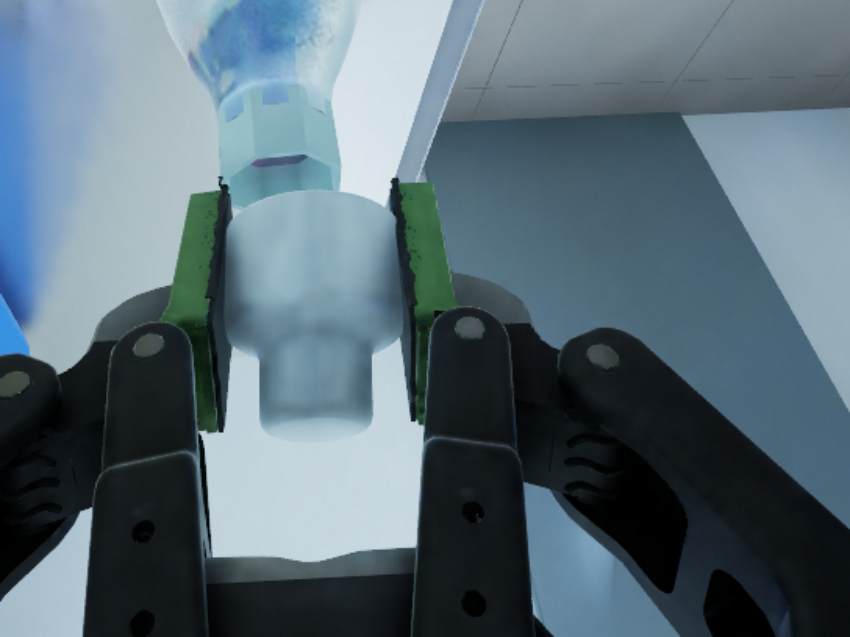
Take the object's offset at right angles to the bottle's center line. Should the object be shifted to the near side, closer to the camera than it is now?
No

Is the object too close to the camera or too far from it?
Too close

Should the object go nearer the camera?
No

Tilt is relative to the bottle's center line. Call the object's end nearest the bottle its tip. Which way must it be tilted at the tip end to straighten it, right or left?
left

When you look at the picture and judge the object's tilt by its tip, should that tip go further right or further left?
The tip should go further left.

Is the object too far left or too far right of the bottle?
right

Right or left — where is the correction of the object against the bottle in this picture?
Left

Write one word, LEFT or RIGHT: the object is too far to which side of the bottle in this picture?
RIGHT
